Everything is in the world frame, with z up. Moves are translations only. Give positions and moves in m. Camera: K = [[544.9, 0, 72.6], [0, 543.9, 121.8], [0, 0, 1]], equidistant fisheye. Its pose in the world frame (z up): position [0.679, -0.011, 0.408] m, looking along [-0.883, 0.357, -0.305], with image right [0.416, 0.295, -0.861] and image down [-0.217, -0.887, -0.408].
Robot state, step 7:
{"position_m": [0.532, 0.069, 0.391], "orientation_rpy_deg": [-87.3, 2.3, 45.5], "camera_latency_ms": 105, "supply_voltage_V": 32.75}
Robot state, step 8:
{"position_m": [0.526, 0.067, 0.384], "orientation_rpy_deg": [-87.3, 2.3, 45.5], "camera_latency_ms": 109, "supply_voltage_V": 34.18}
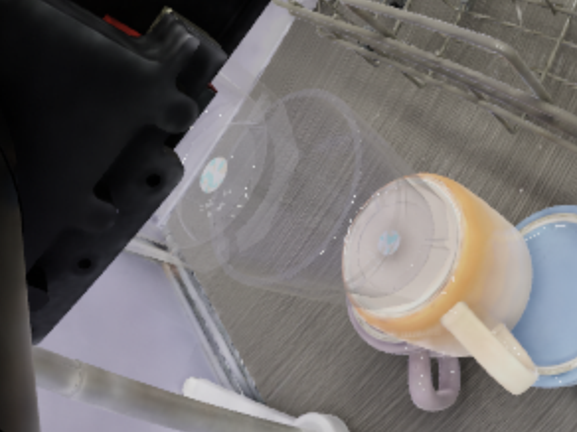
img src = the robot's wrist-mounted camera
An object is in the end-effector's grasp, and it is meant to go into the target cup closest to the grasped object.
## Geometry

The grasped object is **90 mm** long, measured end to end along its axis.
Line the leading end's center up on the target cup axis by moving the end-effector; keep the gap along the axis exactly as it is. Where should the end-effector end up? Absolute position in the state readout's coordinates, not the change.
[0.518, 0.080, 0.384]
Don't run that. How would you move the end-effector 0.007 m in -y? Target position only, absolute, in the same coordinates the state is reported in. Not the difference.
[0.526, 0.060, 0.384]
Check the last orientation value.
[-87.3, 2.3, 45.5]
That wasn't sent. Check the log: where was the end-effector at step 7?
[0.532, 0.069, 0.391]
